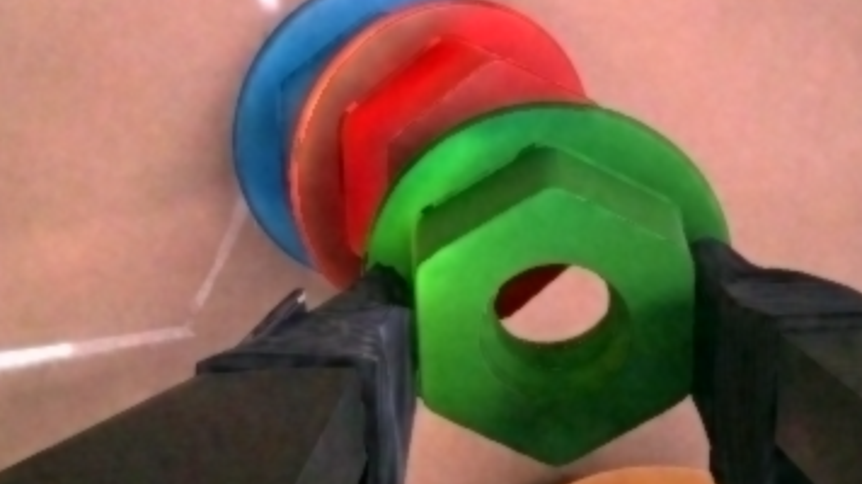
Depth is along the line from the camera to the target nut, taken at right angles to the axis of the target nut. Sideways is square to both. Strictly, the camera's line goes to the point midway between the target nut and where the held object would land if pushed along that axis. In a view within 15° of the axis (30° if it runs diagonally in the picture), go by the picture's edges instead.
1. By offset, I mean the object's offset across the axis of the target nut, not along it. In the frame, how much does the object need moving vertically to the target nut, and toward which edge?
4.3 mm, toward the top edge

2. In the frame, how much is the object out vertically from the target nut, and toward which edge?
4.3 mm, toward the bottom edge

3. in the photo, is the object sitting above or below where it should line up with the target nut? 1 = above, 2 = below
2

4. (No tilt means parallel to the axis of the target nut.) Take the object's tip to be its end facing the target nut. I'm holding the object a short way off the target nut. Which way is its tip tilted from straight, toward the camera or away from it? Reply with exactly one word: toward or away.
away

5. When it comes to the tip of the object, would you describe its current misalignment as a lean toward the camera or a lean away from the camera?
Away

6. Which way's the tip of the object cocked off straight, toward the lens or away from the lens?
Away

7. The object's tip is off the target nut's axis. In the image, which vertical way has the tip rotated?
Up

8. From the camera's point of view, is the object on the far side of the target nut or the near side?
The far side

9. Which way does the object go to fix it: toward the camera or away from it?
Toward the camera, 3.3 mm.

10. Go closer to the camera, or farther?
Closer.
